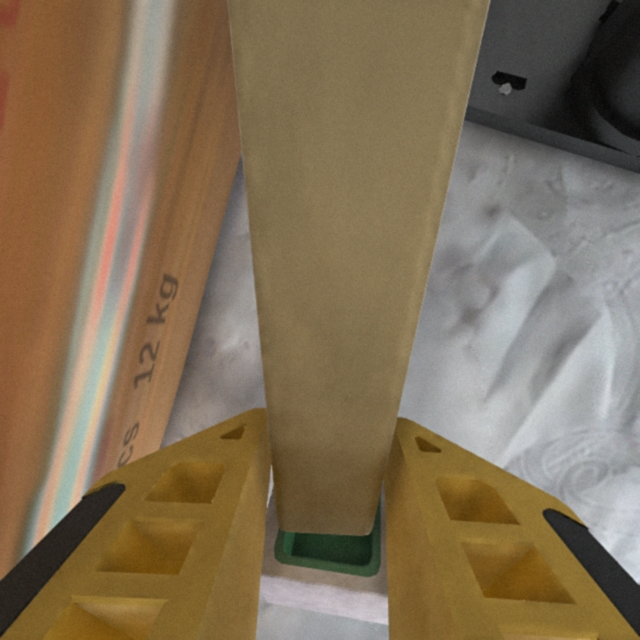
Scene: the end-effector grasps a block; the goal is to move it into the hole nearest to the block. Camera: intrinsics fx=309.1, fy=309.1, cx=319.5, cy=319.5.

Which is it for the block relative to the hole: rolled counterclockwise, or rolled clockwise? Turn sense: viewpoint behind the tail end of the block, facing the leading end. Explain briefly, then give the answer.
Across its leading end, its midline runs from (284, 491) to (366, 495)
Matched to the hole, that would run from (285, 486) to (366, 500)
So it's rolled about 7° counterclockwise
So: Counterclockwise
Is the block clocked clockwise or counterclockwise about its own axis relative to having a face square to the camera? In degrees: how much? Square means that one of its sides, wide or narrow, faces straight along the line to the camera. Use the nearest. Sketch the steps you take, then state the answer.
Across its leading end, its midline runs from (284, 491) to (366, 495)
Square to the camera, that would run from (284, 490) to (366, 497)
So it's rolled about 2° counterclockwise
So: Counterclockwise, 2°
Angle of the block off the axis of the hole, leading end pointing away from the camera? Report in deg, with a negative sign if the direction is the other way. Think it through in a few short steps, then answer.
If it were straight, the block would be seen about 27° from end-on
It's seen about 29° from end-on
Its tail end leans 29 - 27 = 2° away from the camera, so its leading end points towards the camera
So: -2
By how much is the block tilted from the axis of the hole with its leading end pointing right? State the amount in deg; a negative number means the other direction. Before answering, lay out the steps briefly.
Leading end at (325, 493)
50 mm back along its center line: (332, 363)
If it were straight, that would be at (301, 372)
The difference has a component of 32.4 px right
At about 4.71 px/mm, that's 32.4 / 4.71 = 6.9 mm
Its tail end leans asin(6.9 / 50) = 8° that way, so its leading end points left
So: -8
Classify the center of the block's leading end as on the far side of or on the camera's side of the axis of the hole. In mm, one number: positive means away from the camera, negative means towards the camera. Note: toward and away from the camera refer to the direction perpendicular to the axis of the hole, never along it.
-2.3
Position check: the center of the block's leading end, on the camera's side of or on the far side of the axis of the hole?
Camera's side
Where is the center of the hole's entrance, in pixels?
(330, 514)
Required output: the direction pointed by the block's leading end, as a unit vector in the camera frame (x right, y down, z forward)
[-0.02, 0.85, 0.52]
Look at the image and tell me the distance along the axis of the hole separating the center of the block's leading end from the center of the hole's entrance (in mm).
18.6 mm
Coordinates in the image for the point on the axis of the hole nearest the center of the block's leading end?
(325, 485)
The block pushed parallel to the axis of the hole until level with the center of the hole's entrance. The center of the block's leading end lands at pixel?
(330, 521)
